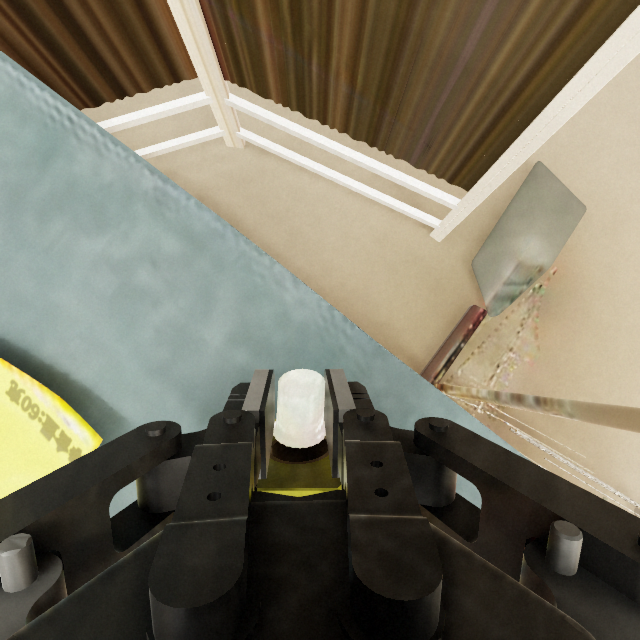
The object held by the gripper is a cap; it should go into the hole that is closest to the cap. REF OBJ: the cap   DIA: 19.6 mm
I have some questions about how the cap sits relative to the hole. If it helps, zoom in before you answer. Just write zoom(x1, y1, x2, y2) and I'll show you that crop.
zoom(230, 340, 360, 470)
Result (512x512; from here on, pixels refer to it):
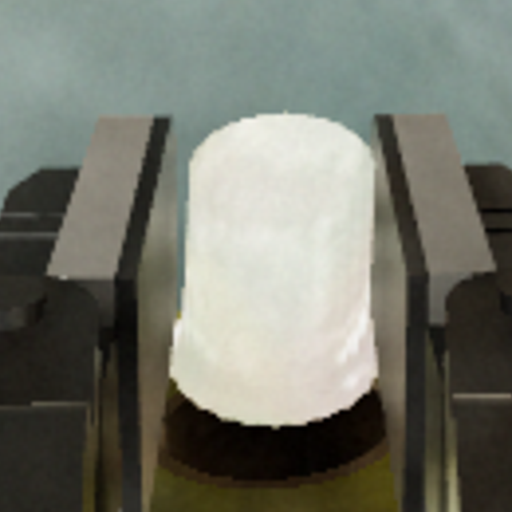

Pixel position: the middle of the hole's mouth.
(277, 422)

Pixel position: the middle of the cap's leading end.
(274, 365)

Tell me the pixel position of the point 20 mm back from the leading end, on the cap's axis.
(275, 177)

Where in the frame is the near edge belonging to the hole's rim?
(281, 480)

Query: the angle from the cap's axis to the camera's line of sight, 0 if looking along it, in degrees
54.5°

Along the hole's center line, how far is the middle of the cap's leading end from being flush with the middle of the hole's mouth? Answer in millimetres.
4.2 mm

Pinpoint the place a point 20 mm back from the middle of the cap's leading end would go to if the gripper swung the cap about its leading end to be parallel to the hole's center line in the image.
(260, 161)

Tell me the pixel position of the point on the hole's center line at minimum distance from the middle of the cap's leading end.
(274, 380)

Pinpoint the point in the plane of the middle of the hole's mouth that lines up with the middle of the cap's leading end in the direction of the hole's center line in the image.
(277, 407)

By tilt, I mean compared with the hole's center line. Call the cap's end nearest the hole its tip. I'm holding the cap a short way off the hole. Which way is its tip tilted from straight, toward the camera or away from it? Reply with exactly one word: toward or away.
away

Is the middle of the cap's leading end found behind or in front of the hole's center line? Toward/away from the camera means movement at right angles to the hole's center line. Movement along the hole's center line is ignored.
Behind

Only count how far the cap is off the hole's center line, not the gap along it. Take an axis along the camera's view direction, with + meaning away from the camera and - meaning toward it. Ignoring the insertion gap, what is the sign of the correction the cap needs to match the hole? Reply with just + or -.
-

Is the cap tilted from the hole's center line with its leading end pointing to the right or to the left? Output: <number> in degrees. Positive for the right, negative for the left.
-3.6

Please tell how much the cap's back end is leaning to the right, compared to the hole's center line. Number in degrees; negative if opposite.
3.6
